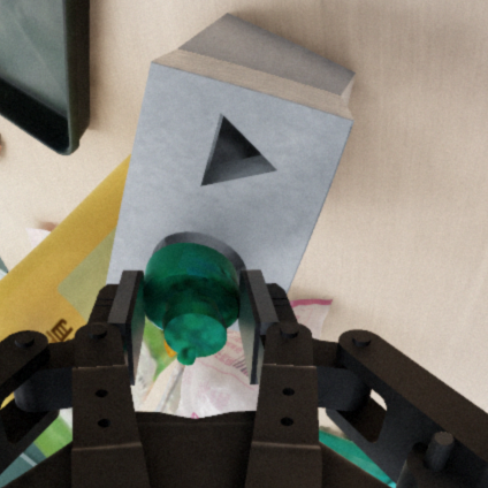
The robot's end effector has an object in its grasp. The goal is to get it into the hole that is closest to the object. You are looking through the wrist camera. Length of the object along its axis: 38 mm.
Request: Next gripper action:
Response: Tilt the object's tail end 12 degrees left and 5 degrees farther from the camera, pivoting on its leading end. Shift the object 0.0018 m right and 0.0048 m farther from the camera. Then slide it straight in.

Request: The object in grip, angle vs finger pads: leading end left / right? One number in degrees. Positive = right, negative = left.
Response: -1

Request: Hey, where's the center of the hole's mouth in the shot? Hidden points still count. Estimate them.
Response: [199, 269]

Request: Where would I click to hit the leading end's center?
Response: [191, 277]

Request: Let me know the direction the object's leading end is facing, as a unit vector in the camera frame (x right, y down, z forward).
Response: [-0.01, -0.31, 0.95]

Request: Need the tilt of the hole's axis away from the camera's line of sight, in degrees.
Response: 33 degrees

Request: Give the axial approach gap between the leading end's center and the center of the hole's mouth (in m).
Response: 0.0139 m

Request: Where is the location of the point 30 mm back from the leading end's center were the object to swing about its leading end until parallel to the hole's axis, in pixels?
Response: [173, 326]

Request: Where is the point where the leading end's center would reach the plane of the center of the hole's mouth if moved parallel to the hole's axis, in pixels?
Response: [197, 258]
